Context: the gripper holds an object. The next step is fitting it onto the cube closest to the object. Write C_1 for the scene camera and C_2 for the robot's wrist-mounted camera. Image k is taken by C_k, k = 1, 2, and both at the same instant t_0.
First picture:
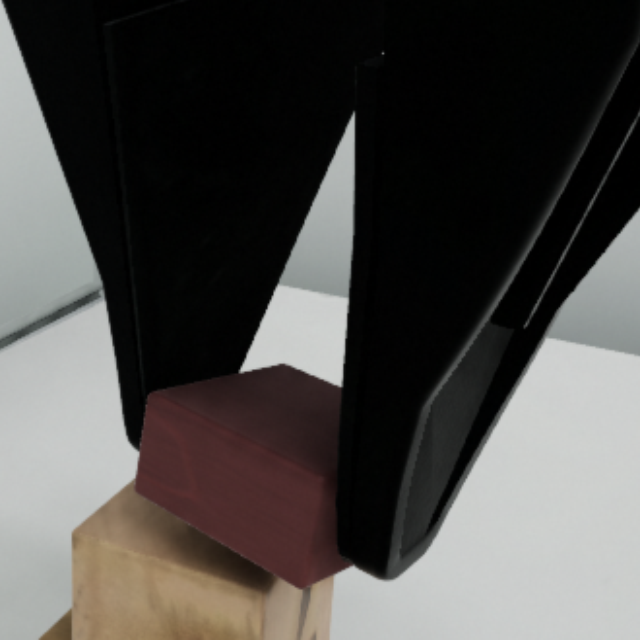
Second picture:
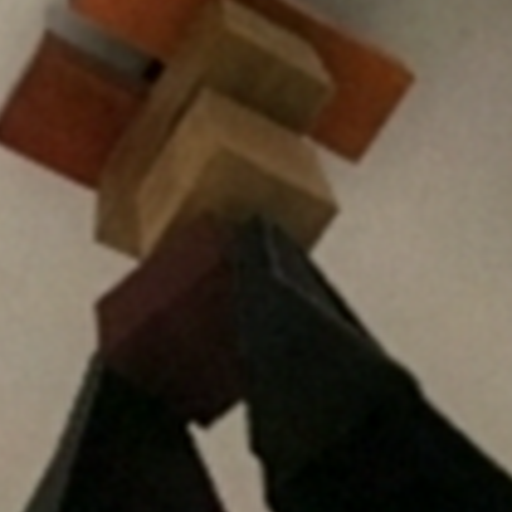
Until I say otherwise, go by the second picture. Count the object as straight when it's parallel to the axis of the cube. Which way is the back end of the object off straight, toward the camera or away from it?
Away from the camera, by 8°.

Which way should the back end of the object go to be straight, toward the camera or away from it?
Toward the camera, by 8°.

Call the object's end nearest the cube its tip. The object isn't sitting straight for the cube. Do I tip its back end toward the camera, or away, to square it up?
Toward

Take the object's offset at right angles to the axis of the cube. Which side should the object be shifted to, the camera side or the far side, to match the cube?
The camera side, 7.1 mm.

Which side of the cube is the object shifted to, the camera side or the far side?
The far side, 7.1 mm.

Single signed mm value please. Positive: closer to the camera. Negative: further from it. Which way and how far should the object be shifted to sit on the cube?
7.1

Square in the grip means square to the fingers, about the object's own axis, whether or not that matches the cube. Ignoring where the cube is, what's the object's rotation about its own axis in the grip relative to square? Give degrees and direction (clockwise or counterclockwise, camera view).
2° clockwise

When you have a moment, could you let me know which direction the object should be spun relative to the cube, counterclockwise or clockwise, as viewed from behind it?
Counterclockwise

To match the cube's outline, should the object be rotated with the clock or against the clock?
against

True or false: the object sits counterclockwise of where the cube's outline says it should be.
False.

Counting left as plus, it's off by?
10.1 mm

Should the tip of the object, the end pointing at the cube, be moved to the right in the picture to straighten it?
Yes

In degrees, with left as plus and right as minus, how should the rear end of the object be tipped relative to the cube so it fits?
+2°
